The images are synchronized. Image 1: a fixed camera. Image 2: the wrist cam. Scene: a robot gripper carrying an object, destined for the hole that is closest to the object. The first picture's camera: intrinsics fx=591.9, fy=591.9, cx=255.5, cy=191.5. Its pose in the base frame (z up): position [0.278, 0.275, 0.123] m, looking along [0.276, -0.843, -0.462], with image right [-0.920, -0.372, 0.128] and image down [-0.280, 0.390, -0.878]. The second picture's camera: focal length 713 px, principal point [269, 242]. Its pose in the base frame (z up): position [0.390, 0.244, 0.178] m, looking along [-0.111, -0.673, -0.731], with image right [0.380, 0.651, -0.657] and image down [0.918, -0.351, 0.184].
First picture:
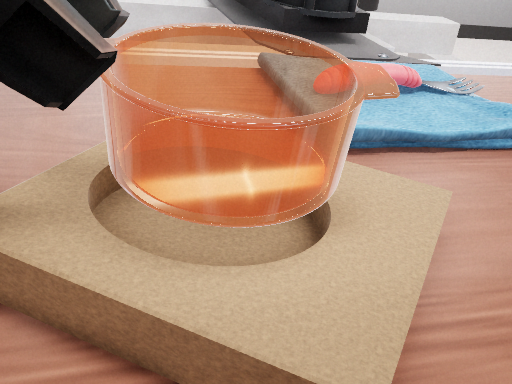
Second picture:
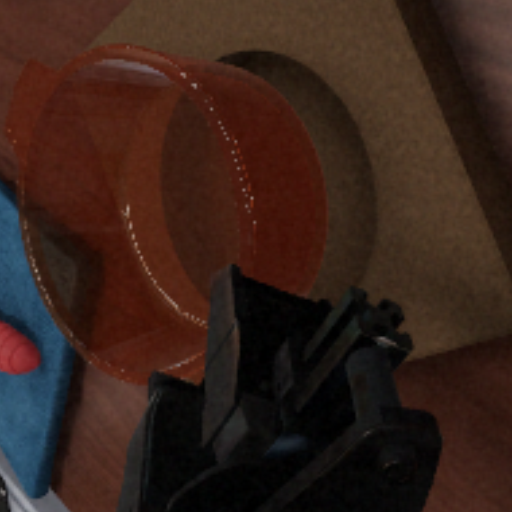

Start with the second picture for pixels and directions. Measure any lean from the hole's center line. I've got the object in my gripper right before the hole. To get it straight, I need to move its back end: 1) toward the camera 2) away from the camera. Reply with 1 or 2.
2

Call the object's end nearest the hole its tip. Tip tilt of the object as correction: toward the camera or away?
As correction, the tip should be tilted 5° toward the camera.
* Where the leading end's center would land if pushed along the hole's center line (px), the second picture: [242, 199]
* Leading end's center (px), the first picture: [225, 164]
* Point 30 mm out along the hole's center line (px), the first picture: [220, 118]
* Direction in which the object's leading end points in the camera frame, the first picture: [-0.11, 0.84, 0.53]
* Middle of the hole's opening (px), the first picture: [212, 195]
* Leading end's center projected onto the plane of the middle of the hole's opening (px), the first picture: [222, 192]

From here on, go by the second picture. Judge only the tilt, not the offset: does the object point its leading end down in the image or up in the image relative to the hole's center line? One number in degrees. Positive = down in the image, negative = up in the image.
2
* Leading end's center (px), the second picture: [215, 205]
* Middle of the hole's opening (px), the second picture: [254, 198]
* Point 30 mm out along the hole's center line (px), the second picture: [180, 214]

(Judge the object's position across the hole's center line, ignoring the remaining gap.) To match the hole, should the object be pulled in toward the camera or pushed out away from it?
Pulled in

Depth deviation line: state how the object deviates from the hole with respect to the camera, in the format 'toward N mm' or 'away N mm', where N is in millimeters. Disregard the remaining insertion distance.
away 5.2 mm
